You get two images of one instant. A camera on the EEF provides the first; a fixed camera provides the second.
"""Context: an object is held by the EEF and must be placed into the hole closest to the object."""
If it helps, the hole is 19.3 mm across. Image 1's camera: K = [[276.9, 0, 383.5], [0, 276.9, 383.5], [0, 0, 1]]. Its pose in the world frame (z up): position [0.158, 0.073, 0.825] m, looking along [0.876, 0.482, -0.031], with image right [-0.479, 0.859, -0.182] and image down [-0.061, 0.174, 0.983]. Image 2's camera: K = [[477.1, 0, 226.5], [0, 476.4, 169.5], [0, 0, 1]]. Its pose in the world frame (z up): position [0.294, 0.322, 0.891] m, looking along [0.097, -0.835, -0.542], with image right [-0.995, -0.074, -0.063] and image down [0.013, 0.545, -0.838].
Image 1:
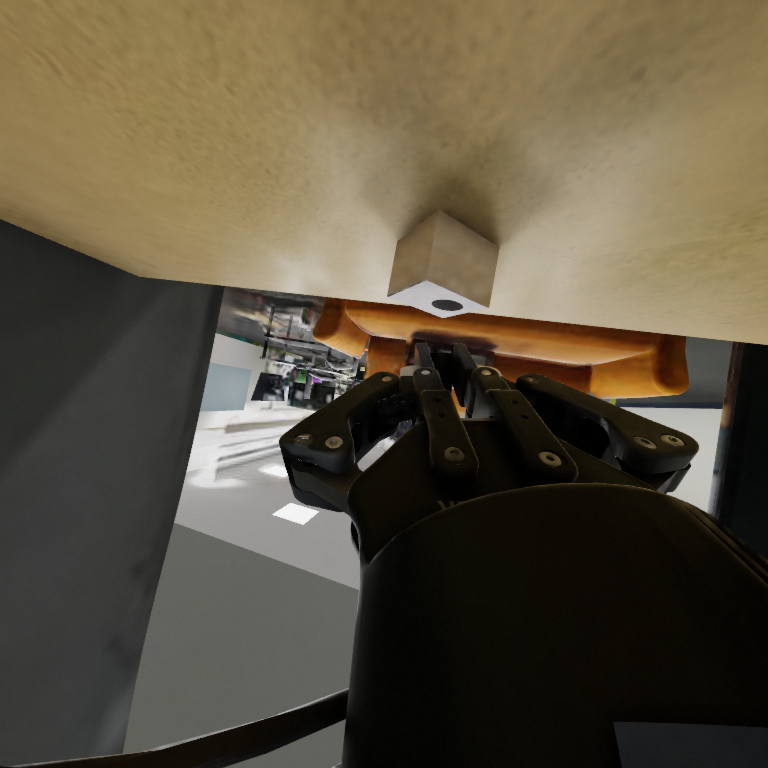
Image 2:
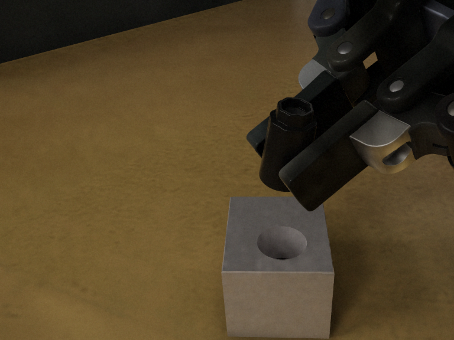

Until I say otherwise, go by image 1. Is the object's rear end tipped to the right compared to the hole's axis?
yes
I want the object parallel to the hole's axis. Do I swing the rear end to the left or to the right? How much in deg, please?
left, 10°
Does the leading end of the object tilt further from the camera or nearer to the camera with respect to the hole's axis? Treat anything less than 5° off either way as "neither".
neither
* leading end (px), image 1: (438, 355)
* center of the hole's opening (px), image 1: (447, 305)
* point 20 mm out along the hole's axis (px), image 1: (441, 337)
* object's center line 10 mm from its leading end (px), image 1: (438, 371)
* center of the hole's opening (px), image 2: (281, 242)
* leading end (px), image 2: (282, 176)
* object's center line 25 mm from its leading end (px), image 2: (293, 117)
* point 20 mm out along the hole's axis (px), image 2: (281, 201)
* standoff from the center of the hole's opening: 31.2 mm
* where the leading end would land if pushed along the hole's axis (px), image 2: (282, 242)
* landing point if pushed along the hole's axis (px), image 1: (447, 305)
